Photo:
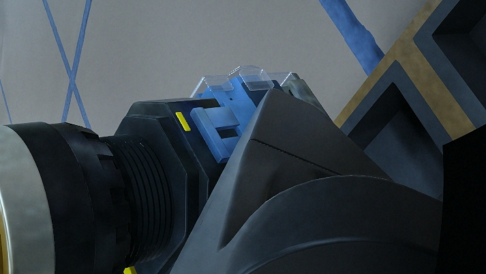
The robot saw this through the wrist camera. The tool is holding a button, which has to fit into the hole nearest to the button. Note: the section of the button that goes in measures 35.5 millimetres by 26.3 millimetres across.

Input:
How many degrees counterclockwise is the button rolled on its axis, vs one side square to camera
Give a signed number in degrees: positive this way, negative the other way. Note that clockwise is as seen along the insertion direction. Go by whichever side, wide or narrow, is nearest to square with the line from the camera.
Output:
28
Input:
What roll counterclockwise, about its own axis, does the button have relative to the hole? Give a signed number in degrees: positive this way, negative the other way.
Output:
1
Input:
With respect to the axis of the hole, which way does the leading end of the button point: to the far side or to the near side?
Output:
Far side
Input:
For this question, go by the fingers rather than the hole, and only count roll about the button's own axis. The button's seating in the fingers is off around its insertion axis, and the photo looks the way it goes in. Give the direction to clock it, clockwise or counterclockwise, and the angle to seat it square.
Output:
counterclockwise, 6°
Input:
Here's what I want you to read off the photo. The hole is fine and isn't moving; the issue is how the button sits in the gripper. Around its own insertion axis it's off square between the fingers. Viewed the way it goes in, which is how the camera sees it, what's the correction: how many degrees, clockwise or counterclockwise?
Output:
6 degrees counterclockwise
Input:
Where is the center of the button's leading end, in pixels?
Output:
(287, 163)
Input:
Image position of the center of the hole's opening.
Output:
(381, 171)
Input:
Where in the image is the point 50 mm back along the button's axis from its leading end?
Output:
(68, 209)
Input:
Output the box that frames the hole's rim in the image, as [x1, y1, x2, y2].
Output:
[321, 80, 458, 254]
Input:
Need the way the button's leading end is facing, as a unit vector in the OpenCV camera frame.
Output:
[0.72, -0.10, 0.69]
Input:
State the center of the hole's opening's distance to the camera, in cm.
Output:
14.2 cm
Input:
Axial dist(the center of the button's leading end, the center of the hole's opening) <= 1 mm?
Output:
No
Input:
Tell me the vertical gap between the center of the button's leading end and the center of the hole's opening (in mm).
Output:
27.0 mm
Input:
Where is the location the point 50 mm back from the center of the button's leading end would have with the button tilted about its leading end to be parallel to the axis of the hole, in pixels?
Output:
(50, 209)
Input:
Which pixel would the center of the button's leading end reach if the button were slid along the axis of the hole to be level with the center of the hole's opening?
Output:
(376, 146)
